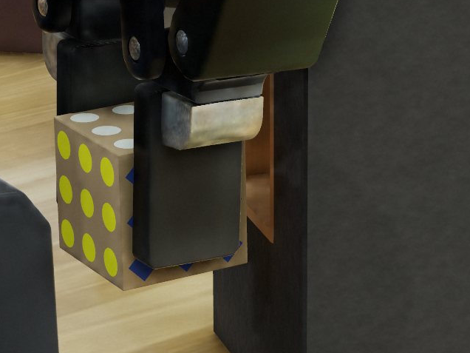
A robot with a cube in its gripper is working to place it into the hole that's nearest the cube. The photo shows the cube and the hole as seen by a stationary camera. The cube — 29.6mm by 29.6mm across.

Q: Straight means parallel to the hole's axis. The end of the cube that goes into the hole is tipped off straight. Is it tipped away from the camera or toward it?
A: away
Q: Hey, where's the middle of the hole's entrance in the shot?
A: (245, 127)
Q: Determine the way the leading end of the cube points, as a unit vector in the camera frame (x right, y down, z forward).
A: [0.85, -0.20, 0.49]
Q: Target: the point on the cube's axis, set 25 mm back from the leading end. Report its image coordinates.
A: (107, 199)
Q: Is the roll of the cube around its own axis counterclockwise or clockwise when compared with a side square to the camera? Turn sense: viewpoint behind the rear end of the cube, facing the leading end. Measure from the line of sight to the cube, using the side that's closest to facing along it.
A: Clockwise
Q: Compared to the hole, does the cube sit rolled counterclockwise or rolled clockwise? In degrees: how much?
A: 0°
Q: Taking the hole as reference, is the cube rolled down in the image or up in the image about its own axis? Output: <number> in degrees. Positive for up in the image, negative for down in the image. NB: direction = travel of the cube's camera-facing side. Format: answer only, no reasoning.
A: 0
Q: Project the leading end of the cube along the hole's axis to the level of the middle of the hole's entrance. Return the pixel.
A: (260, 172)
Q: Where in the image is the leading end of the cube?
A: (212, 176)
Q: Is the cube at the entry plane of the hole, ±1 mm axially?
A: No
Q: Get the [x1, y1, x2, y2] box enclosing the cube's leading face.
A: [177, 92, 249, 263]
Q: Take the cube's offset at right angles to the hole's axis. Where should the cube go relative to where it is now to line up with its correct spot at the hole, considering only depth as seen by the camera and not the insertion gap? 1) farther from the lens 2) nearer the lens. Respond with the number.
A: 1
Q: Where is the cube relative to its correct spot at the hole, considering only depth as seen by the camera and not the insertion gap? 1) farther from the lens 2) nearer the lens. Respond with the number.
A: 2
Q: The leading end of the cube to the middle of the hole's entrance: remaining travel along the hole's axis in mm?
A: 10 mm
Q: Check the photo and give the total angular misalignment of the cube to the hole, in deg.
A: 13°
